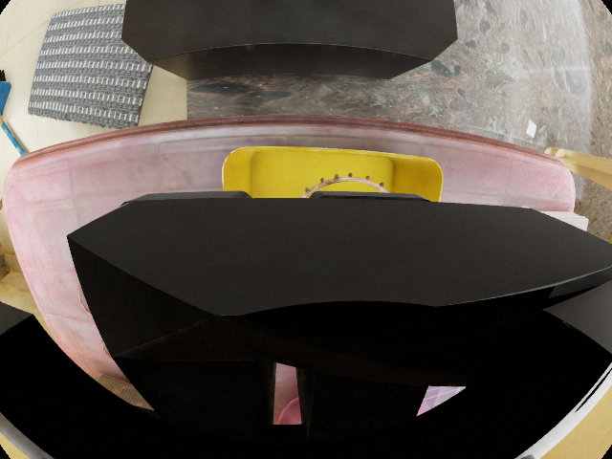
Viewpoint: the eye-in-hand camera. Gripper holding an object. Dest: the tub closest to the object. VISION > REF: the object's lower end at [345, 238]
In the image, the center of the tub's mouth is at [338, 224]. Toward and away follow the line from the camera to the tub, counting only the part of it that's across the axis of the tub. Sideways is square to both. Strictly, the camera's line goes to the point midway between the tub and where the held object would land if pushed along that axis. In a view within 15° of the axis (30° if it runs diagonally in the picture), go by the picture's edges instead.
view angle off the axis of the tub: 23°
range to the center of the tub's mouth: 14.4 cm

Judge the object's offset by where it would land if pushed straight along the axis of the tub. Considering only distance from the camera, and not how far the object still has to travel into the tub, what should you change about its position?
Move it farther from the camera

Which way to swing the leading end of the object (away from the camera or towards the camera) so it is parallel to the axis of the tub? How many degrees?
away, 1°

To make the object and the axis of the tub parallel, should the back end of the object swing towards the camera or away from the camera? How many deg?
towards, 1°
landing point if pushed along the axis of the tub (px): [332, 215]
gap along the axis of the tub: 32.4 mm
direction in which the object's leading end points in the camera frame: [-0.07, -0.38, 0.92]
